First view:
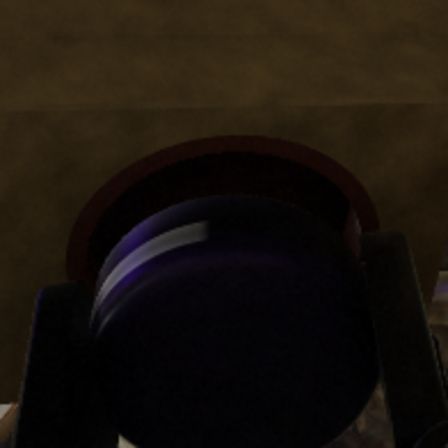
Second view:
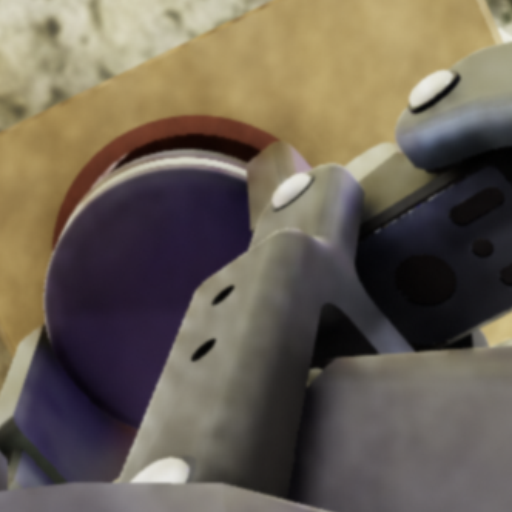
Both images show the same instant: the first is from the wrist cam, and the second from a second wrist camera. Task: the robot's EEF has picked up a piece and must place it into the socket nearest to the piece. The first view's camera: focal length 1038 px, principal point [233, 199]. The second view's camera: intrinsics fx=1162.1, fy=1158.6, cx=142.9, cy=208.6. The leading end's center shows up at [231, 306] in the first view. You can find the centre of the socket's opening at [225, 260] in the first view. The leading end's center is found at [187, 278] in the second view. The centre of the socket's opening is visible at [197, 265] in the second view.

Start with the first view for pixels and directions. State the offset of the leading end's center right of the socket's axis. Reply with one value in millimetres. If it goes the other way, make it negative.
-0.1
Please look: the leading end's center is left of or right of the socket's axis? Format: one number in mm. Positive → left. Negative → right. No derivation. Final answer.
0.1
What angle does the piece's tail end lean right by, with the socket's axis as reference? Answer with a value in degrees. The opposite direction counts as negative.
-4
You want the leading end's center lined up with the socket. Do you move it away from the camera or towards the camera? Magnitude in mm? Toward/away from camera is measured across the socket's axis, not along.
0.3 mm towards
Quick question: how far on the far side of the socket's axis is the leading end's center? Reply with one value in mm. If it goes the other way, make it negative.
0.3
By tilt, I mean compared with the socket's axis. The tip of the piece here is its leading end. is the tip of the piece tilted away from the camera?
yes
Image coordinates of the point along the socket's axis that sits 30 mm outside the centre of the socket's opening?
[250, 421]
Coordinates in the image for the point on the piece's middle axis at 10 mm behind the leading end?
[233, 353]
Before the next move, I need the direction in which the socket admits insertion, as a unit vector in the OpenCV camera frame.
[-0.12, -0.66, 0.74]
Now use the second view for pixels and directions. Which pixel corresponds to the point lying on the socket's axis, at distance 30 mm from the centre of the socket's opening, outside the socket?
[162, 317]
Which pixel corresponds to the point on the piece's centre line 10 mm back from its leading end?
[186, 300]
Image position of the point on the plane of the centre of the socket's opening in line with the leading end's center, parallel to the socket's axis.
[197, 263]
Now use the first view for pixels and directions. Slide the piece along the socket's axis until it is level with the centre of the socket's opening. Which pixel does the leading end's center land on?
[224, 261]
